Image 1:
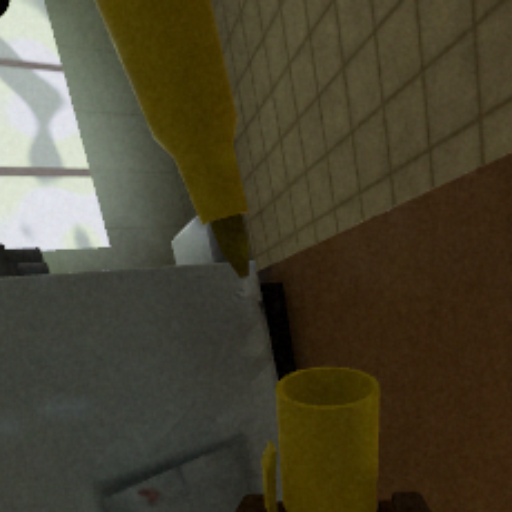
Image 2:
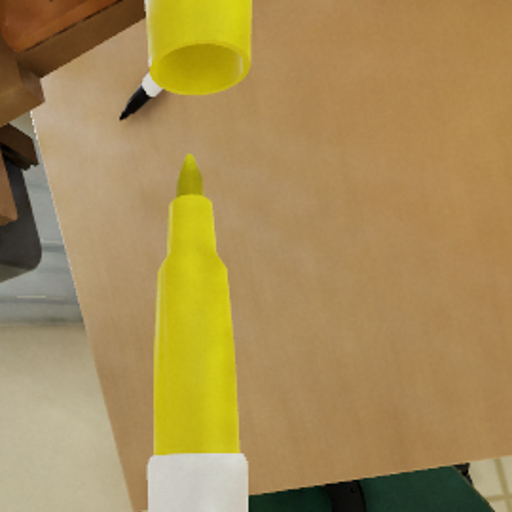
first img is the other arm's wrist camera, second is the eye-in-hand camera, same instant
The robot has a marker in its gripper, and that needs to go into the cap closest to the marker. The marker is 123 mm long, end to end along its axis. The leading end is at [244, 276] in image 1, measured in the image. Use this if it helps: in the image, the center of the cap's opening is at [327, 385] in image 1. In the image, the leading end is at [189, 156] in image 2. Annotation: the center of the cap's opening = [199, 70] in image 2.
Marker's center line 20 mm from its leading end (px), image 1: [170, 49]
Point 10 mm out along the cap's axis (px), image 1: [326, 304]
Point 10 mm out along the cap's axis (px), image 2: [202, 156]
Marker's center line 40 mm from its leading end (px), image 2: [197, 489]
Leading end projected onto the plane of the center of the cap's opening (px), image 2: [185, 27]
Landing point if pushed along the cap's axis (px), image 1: [256, 384]
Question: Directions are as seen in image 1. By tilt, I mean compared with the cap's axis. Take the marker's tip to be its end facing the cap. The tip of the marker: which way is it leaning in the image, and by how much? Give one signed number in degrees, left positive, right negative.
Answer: -12.9°
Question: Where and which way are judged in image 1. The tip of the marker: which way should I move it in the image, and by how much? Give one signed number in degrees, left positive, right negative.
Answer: 12.9°
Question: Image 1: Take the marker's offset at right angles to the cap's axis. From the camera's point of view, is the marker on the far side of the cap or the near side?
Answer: The far side
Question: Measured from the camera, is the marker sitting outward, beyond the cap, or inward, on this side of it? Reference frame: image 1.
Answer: Outward
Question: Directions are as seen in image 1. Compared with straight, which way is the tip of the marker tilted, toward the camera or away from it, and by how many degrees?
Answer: Toward the camera, 4.7°
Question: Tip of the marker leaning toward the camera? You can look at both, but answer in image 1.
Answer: Yes
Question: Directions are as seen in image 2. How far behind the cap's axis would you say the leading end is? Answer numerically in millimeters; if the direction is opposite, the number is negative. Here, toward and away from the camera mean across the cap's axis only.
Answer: -9
